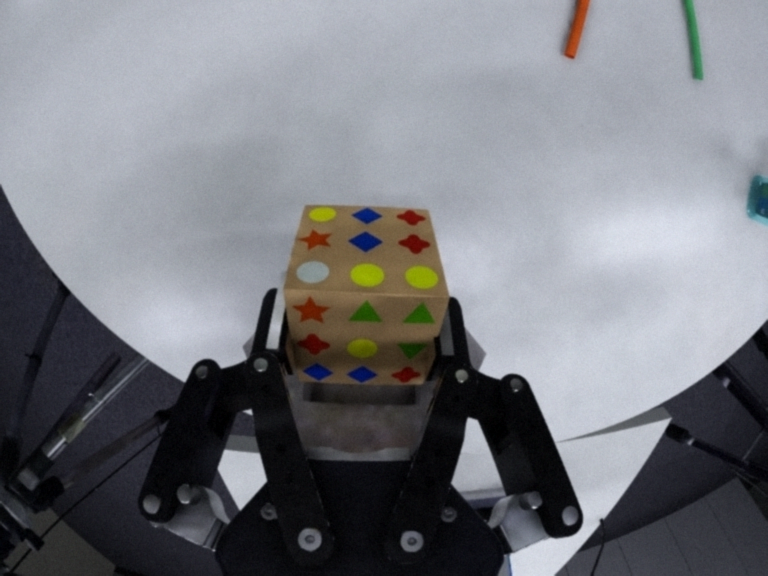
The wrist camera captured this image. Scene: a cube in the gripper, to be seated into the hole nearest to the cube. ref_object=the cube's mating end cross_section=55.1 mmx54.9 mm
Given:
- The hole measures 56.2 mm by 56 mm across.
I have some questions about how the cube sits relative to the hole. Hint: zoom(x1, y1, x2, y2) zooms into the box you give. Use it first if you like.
zoom(240, 200, 470, 430)
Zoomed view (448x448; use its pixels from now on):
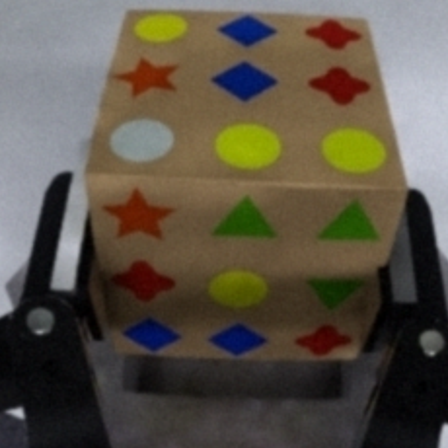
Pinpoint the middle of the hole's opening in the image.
[241, 296]
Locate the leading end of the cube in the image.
[239, 266]
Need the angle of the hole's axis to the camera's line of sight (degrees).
30°
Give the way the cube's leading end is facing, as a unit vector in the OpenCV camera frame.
[-0.05, 0.73, 0.69]
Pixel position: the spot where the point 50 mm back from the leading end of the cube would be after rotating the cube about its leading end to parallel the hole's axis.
[239, 122]
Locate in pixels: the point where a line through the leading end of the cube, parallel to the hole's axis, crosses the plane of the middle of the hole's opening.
[239, 293]
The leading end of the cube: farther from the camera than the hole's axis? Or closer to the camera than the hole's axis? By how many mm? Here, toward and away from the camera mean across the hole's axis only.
Farther, 1 mm
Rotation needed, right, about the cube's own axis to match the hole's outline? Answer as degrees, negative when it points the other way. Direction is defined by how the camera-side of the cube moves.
-1
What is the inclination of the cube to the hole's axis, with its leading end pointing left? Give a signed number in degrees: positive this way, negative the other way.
1
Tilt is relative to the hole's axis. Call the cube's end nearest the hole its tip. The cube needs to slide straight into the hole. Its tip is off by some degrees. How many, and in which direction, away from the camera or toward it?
7 degrees, toward the camera.
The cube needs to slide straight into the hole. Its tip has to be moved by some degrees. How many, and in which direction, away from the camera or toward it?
7 degrees, away from the camera.
